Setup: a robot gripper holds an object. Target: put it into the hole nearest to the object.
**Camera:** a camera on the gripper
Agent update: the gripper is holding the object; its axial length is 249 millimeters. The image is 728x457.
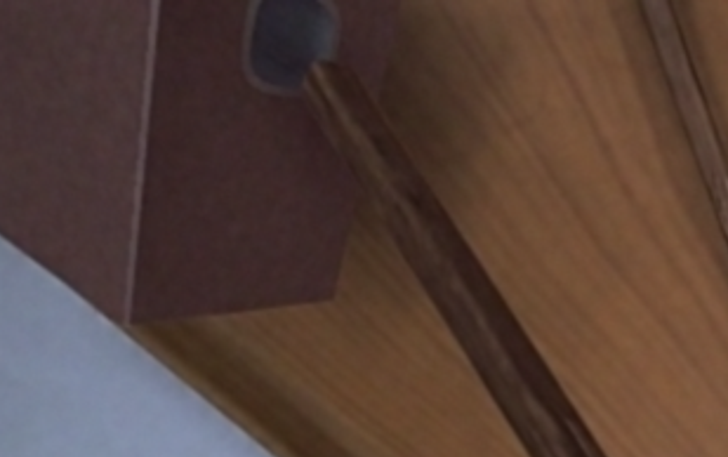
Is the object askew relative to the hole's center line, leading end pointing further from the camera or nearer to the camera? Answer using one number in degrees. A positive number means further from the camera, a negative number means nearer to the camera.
8
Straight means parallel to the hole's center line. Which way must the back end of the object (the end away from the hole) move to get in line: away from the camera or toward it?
Away from the camera
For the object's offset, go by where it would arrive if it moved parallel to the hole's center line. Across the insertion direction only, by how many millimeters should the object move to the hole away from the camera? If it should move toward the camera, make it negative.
+4.1 mm
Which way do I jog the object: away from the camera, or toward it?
away
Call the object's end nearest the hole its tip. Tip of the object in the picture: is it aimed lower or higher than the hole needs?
higher
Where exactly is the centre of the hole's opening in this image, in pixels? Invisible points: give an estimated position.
(293, 42)
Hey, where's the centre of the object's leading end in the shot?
(327, 80)
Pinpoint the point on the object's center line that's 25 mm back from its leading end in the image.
(425, 233)
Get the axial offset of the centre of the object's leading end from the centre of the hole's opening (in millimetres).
11.0
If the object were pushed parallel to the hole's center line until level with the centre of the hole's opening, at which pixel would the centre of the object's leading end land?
(260, 38)
